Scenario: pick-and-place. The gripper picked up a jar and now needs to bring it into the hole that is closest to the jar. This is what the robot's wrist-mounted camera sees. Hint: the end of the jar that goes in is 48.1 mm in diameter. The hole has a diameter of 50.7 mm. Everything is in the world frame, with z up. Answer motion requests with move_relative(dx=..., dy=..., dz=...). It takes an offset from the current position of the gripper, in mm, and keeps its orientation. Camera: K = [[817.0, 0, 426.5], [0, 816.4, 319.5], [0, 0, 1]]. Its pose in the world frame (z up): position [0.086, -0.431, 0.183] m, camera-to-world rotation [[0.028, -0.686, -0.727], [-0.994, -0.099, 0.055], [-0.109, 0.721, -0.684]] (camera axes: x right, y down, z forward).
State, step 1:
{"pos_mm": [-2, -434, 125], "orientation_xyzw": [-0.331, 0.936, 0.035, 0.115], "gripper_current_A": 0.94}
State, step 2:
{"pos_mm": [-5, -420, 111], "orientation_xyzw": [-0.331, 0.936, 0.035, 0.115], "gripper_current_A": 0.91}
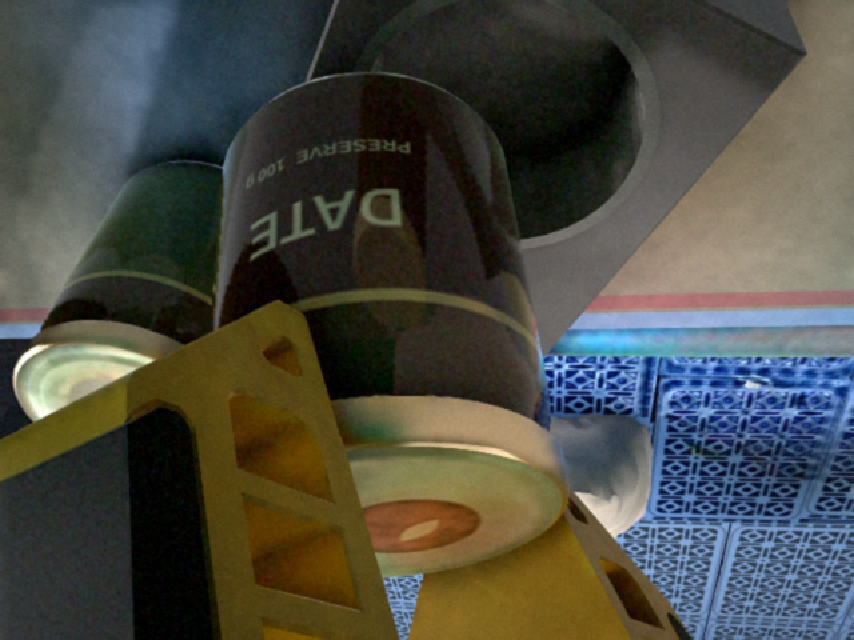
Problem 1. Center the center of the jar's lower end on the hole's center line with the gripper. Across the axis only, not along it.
move_relative(dx=3, dy=-22, dz=0)
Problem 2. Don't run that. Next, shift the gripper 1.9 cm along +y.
move_relative(dx=0, dy=19, dz=0)
